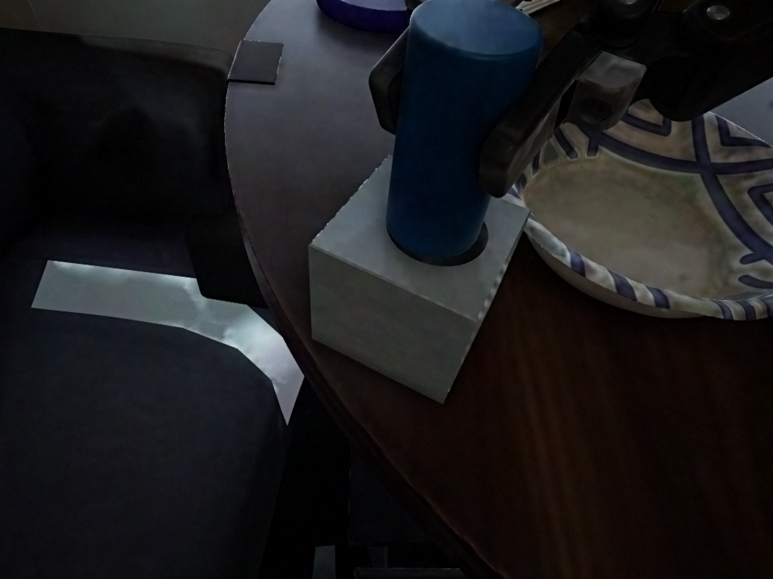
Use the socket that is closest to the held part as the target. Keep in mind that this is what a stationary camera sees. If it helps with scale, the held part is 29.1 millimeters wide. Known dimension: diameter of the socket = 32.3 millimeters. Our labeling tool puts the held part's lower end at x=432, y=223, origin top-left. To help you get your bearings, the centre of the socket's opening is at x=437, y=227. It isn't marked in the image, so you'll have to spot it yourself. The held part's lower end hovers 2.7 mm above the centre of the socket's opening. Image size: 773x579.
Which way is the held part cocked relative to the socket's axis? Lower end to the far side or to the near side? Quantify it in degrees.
0.7° to the far side

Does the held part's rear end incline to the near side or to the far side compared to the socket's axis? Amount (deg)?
0.7° to the near side

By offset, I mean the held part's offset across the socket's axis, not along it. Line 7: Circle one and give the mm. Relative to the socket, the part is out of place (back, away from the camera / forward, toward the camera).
Forward, toward the camera, 1.7 mm

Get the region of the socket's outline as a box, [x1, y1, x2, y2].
[386, 193, 487, 266]

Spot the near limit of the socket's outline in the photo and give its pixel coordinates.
x=428, y=264

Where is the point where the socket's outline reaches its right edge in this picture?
x=488, y=239

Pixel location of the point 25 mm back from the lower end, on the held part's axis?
x=447, y=157

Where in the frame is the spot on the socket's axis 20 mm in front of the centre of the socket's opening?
x=449, y=177

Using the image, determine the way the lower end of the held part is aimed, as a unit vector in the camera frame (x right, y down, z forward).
[-0.09, 0.61, 0.79]

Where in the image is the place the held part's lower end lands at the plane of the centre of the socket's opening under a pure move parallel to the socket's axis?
x=430, y=230

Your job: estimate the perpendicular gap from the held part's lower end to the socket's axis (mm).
2.5
